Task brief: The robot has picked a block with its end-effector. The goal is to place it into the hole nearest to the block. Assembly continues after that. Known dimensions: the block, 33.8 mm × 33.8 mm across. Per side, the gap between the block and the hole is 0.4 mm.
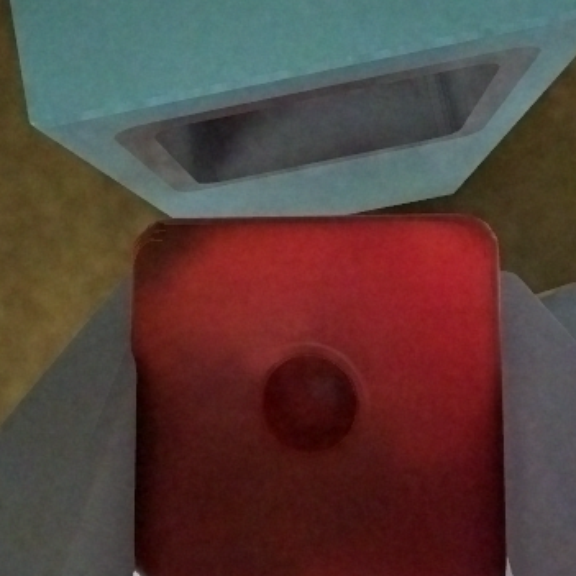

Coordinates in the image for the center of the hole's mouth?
[327, 133]
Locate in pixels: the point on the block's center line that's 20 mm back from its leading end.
[327, 419]
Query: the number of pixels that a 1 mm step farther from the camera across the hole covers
1.8
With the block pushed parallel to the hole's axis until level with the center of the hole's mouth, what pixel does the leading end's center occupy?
[306, 128]
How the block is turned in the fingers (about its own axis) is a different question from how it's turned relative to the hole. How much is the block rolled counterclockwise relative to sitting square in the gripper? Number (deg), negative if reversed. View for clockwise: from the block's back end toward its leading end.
+7.0
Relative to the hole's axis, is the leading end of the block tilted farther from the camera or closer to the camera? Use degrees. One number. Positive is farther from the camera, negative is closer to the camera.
-0.7
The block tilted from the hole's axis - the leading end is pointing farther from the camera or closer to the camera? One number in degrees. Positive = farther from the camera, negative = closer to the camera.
-0.7
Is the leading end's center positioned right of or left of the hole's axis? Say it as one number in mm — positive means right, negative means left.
-2.2
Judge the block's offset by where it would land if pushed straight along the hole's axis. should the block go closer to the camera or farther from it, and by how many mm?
farther from the camera, 4.9 mm
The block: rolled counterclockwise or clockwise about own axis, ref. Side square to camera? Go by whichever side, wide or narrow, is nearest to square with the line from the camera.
Counterclockwise
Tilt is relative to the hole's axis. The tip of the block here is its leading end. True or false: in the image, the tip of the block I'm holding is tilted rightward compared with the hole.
True
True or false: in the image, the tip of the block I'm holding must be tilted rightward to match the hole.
False
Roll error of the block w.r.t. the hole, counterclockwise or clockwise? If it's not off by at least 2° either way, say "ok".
Counterclockwise
